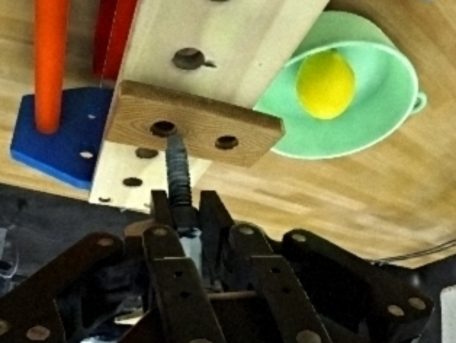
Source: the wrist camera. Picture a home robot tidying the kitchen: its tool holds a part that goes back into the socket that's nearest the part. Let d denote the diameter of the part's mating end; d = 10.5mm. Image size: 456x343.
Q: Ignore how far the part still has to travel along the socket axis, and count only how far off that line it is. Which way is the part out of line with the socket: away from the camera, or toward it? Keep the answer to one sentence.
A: It is out of line away from the camera.

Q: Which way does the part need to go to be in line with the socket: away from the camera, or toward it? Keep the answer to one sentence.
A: It needs to go toward the camera.

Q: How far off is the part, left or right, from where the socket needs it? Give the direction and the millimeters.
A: 6 mm right

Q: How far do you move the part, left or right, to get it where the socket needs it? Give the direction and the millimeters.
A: 6 mm left

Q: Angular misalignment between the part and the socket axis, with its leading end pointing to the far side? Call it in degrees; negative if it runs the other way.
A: 0.8

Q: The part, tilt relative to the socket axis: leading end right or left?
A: Left

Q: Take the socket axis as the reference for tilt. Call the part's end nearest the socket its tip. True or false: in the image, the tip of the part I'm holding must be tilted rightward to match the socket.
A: True

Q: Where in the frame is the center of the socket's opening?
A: (163, 129)

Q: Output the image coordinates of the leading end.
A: (174, 138)

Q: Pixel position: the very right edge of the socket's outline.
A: (176, 129)

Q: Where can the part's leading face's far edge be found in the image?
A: (174, 143)

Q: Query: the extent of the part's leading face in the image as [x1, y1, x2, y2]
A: [166, 133, 182, 143]

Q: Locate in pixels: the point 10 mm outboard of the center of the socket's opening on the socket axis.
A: (163, 146)

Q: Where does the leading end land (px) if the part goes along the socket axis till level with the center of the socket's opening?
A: (174, 135)
